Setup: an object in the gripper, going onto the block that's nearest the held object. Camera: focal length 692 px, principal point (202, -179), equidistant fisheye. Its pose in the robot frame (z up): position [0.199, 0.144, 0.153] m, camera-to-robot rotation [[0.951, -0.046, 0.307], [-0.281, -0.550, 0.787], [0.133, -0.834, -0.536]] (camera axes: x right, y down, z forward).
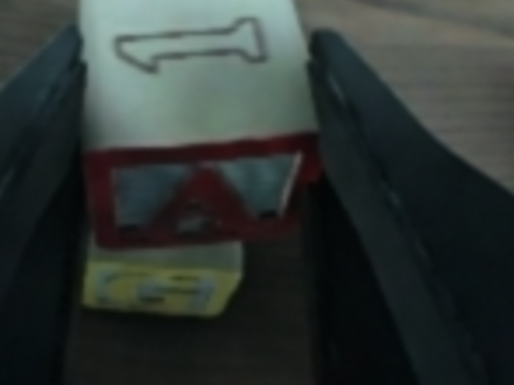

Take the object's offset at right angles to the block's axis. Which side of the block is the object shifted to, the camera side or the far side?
The camera side, 5.0 mm.
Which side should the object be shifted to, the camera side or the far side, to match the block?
The far side, 5.0 mm.
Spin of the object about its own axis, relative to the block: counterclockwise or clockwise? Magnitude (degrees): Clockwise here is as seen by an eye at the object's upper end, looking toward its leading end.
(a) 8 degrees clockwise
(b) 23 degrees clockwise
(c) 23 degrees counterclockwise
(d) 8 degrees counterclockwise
d
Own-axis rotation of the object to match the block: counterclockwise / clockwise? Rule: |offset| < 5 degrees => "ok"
clockwise
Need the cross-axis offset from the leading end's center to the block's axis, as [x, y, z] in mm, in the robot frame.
[0.0, 5.5, 0.0]
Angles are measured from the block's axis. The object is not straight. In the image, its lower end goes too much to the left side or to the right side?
right
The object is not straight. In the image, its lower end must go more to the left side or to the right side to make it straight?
left
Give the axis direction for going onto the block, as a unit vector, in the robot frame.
[0.00, 0.00, -1.00]
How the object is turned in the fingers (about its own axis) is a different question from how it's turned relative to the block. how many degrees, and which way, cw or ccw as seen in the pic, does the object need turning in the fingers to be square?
8° cw
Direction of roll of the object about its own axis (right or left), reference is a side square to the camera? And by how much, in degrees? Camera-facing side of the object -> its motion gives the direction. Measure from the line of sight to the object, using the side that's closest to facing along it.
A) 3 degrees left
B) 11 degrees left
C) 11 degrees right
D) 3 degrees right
C
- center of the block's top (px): (164, 195)
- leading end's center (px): (186, 162)
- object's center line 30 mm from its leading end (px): (196, 44)
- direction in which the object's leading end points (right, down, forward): [-0.06, 0.85, 0.52]
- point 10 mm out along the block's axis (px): (169, 172)
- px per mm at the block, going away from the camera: 4.5
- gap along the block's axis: 23.7 mm
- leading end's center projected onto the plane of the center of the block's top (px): (171, 220)
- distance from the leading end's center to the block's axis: 5.5 mm
